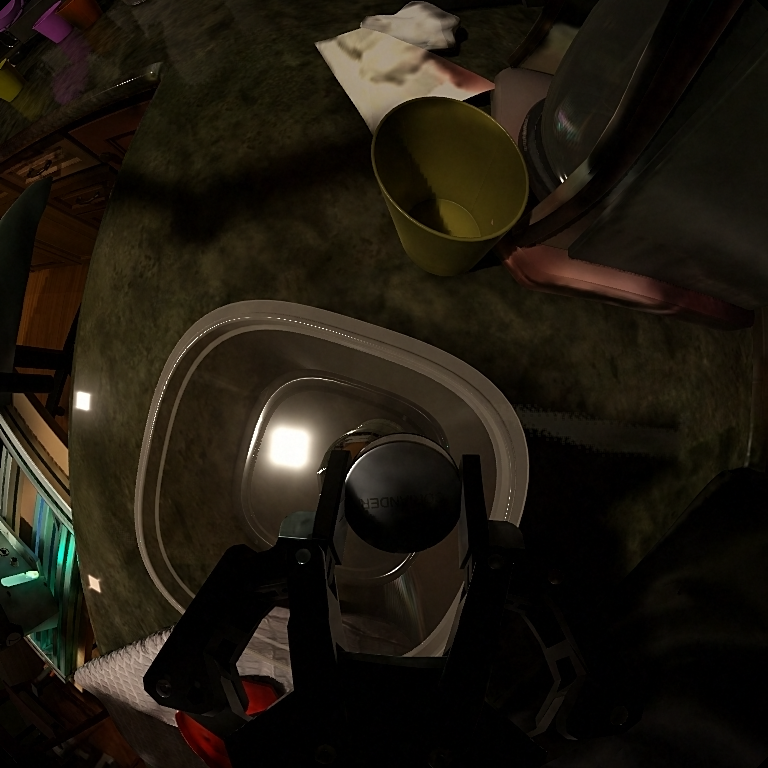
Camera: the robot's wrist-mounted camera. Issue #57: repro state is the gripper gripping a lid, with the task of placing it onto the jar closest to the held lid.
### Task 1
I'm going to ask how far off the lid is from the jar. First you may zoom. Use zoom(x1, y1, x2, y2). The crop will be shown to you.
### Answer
zoom(220, 310, 530, 620)
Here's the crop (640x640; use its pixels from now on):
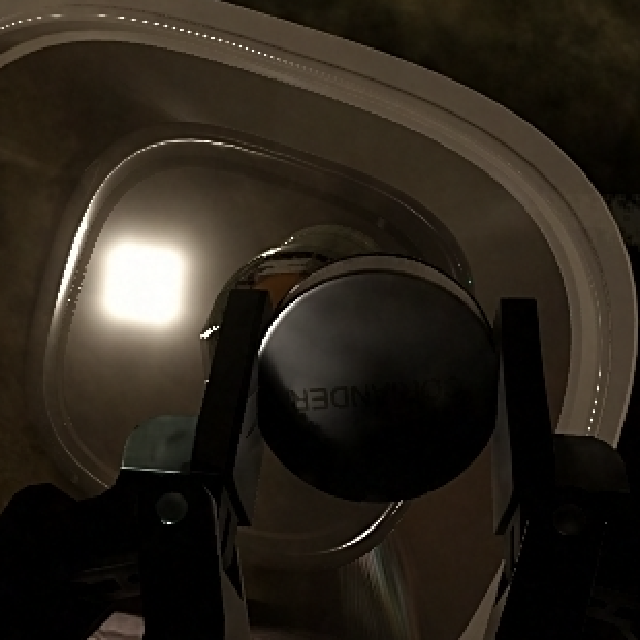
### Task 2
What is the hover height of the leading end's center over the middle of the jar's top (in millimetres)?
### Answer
8.1
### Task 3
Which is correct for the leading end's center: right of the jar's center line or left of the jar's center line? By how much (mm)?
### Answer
17.8 mm right
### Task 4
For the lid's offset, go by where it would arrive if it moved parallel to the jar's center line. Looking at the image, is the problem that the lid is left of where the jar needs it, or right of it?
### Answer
It's right of it.
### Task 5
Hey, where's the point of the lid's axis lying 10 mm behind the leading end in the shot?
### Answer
(376, 385)
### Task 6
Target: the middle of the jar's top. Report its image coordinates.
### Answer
(290, 355)
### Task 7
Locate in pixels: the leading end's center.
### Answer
(378, 367)
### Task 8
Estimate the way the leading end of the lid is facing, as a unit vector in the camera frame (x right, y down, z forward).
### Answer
[0.09, -0.03, 1.00]
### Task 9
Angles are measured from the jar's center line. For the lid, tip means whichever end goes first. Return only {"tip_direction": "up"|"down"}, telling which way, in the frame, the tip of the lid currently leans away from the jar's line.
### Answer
{"tip_direction": "up"}
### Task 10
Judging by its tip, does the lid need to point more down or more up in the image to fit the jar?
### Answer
down
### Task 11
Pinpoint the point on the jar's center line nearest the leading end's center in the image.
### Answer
(284, 365)
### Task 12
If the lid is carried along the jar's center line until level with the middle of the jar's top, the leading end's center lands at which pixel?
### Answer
(379, 357)
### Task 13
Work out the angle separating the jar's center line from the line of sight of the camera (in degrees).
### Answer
16
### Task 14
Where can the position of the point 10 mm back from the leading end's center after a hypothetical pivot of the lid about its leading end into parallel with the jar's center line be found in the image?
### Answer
(376, 382)
